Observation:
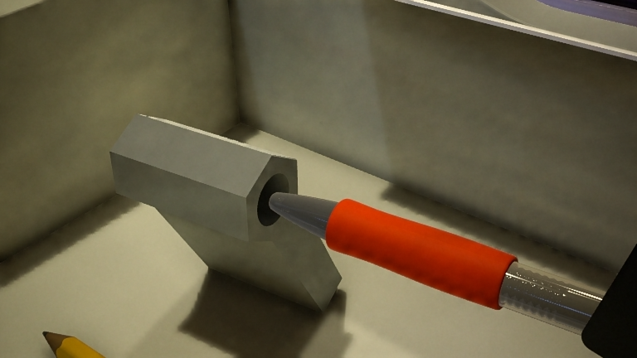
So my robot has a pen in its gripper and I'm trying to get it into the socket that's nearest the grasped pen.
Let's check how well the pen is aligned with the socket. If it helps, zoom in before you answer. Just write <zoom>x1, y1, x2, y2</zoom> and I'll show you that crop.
<zoom>190, 80, 410, 300</zoom>
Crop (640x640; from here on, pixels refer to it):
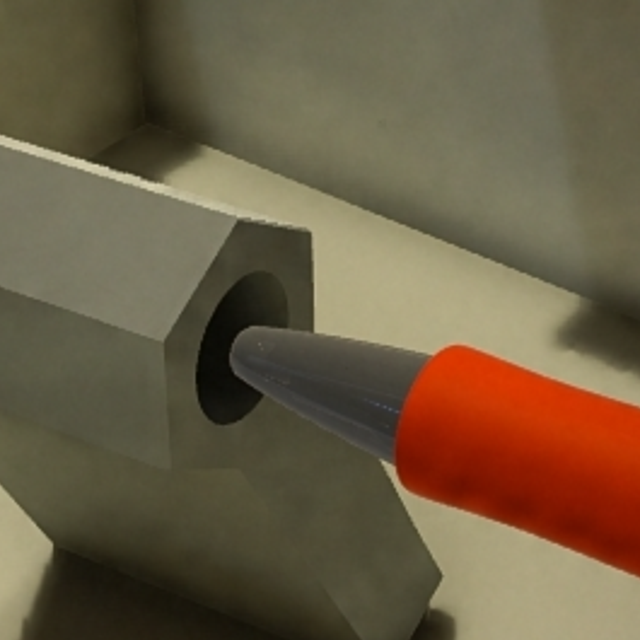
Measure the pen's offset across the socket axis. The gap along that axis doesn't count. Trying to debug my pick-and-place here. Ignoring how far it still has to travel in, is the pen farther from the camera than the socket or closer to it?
Closer
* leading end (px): [242, 349]
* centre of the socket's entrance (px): [243, 348]
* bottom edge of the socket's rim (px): [217, 424]
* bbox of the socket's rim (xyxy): [195, 271, 288, 424]
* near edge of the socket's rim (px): [203, 334]
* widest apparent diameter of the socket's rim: 160 px
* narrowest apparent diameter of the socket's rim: 81 px
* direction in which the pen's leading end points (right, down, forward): [-0.84, -0.28, 0.46]
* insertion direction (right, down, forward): [-0.84, -0.26, 0.47]
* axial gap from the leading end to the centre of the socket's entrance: 2.8 mm
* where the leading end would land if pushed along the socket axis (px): [213, 339]
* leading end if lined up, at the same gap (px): [272, 357]
